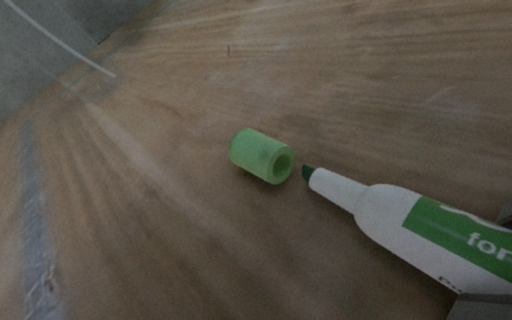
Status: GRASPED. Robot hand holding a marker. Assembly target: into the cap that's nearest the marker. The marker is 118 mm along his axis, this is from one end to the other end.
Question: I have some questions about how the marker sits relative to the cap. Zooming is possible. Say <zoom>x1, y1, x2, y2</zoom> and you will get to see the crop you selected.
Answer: <zoom>240, 110, 410, 280</zoom>
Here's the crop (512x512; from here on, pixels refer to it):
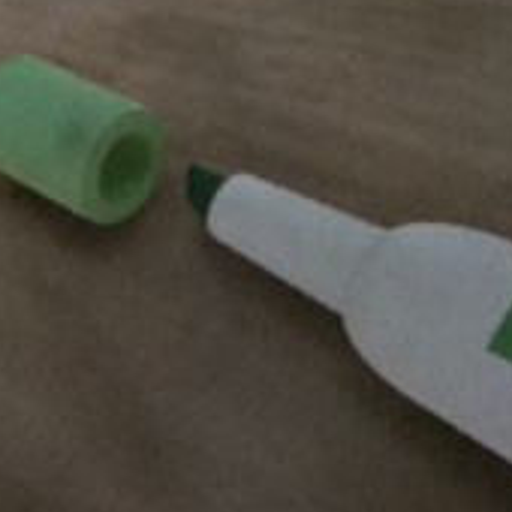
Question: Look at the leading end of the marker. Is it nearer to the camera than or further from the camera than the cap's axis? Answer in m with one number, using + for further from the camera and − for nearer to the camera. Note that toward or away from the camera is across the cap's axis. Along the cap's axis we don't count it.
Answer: +0.002
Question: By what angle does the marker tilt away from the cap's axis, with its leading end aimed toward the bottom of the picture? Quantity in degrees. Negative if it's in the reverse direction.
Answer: -0.8
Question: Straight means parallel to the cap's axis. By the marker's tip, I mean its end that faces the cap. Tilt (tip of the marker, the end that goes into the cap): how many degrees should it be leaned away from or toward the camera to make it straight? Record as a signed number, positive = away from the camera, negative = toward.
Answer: -1.8°
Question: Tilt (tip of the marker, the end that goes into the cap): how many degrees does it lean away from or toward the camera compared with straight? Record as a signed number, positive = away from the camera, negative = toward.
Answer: 1.8°
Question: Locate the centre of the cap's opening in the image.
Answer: [125, 167]
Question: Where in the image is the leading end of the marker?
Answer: [186, 174]
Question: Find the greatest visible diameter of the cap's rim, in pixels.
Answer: 78
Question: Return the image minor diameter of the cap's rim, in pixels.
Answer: 45
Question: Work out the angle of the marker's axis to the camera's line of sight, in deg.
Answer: 57.9
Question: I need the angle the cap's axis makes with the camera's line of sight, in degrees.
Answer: 54.9
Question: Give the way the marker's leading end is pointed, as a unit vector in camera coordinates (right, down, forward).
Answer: [-0.63, -0.36, 0.69]
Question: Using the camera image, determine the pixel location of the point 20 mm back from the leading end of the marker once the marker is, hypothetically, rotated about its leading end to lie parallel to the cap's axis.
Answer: [345, 250]
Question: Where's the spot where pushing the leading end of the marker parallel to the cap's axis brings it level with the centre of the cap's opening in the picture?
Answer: [144, 155]
